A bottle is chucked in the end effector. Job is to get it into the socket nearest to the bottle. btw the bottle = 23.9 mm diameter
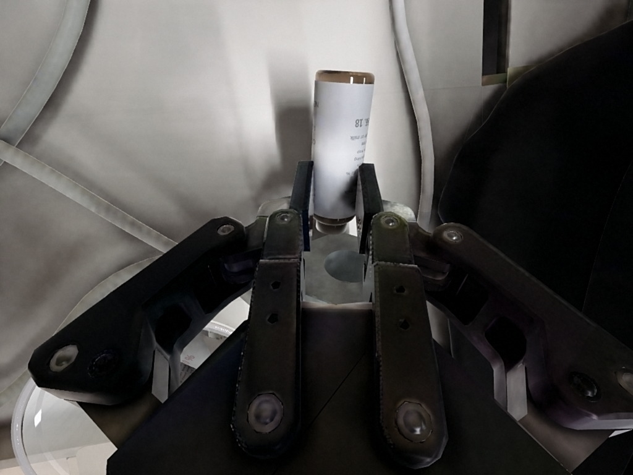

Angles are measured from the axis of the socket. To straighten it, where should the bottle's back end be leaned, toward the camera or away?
It should be leaned toward the camera.

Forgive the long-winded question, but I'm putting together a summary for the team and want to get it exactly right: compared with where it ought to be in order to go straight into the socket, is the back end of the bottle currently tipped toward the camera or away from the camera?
Away

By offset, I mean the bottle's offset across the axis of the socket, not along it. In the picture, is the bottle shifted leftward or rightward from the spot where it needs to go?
It's shifted leftward.

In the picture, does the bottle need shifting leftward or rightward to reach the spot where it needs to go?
It needs shifting rightward.

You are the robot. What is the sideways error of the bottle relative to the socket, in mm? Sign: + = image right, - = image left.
-11.1 mm

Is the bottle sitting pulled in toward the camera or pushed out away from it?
Pushed out away from the camera, 14.7 mm.
